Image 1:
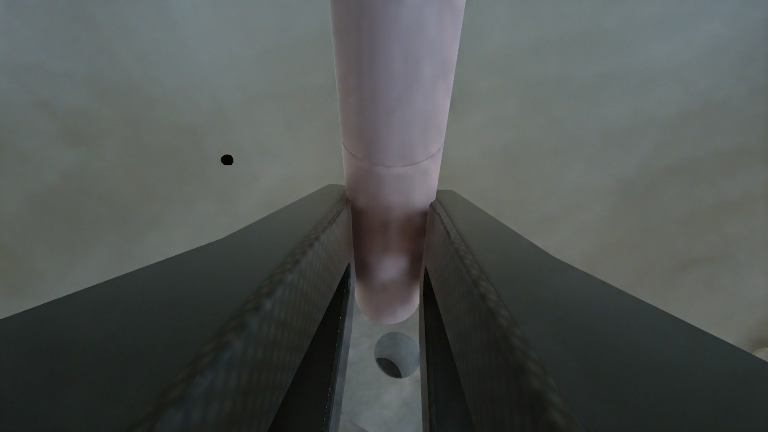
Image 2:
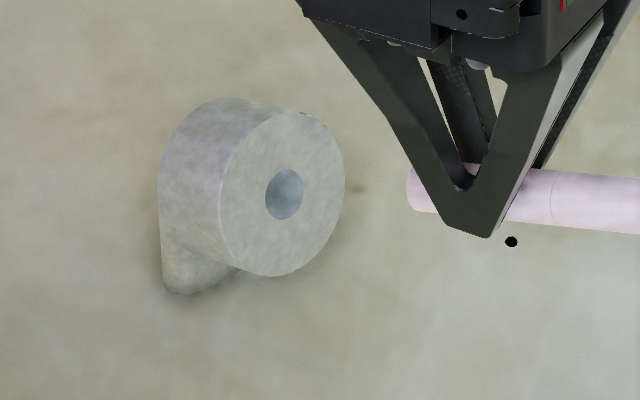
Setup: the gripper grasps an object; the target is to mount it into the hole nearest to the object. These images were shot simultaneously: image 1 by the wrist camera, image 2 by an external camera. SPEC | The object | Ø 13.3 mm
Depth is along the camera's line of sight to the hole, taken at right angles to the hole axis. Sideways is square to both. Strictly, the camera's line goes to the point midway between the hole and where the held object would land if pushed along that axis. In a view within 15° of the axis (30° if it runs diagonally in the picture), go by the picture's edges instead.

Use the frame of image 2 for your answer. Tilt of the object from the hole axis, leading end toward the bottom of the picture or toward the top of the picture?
Down
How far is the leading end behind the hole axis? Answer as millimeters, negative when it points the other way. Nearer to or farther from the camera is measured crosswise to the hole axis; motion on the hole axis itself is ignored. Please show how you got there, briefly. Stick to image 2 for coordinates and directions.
Image 2: leading end at [419, 185], hole at [284, 194]
Image 1: leading end at [387, 295], hole at [397, 354]
Let g be the gap along the axis, d the offset away from image 2's camera, and s the offset downward in image 2
s ≈ -11.5 mm
In image 2 it looks 32.5 mm out along the axis: 0.68 g + 0.73 d + 0.01 s = 32.5
In image 1 it looks -8.1 mm across the axis (right is positive): -0.98 d + 0.2 s = -8.1
Solving: g = 41.6 mm, d = 5.9 mm
So: 5.9
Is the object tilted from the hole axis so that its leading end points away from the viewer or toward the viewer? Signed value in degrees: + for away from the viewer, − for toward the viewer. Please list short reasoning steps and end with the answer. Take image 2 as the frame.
Leading end at [419, 185]
50 mm back along its center line: [594, 201]
If it were straight, that would be at [571, 222]
The difference has a component of 20.3 px away from the viewer
At about 2.59 px/mm, that's 20.3 / 2.59 = 7.8 mm
Its back end leans asin(7.8 / 50) = 9° that way, so its leading end points toward the viewer
So: -9
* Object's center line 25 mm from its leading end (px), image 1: [390, 216]
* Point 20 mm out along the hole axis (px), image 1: [415, 325]
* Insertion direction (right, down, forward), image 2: [-0.67, -0.18, 0.72]
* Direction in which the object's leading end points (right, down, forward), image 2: [-0.80, -0.08, 0.59]
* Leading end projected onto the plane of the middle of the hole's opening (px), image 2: [310, 157]
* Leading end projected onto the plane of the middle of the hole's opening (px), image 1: [355, 364]
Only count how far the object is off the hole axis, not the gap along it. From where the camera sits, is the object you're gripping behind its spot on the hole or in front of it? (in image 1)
In front
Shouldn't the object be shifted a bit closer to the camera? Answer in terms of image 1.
No
